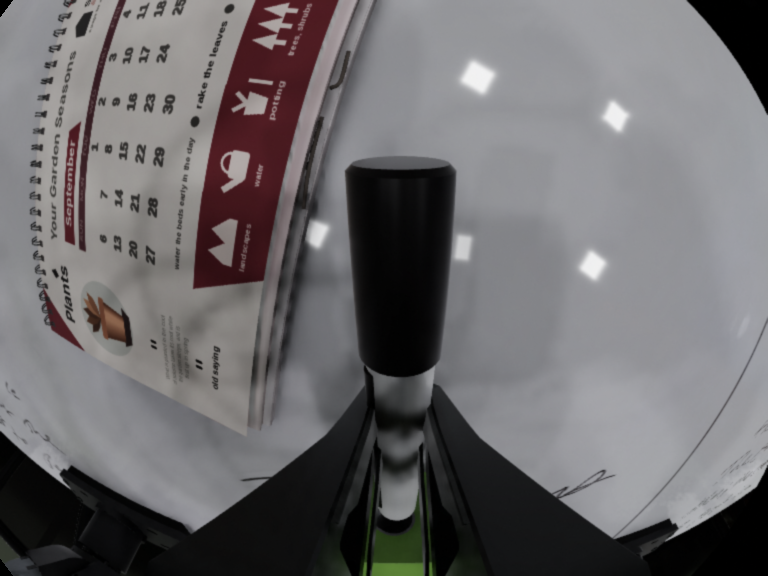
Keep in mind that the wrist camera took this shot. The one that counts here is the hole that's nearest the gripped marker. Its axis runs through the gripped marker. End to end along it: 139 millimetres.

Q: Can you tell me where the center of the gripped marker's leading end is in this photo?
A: (396, 505)

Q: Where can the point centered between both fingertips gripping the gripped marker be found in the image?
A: (399, 401)

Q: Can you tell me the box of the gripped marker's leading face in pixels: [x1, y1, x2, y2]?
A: [378, 489, 415, 521]

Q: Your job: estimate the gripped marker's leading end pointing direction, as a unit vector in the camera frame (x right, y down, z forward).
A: [0.02, 0.86, 0.50]

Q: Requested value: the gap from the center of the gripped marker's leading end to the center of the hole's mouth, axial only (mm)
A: 14.0 mm

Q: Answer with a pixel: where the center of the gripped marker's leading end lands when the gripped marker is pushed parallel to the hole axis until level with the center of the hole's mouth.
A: (396, 518)

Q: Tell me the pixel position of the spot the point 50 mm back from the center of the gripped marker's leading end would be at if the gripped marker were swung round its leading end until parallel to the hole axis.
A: (398, 435)

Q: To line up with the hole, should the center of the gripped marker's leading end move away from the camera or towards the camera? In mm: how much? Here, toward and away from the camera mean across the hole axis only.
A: towards, 0.1 mm

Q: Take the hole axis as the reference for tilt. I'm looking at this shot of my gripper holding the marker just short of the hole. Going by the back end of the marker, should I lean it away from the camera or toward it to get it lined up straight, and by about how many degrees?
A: Away from the camera, 8°

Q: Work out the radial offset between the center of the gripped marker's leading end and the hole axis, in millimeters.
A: 1.5 mm
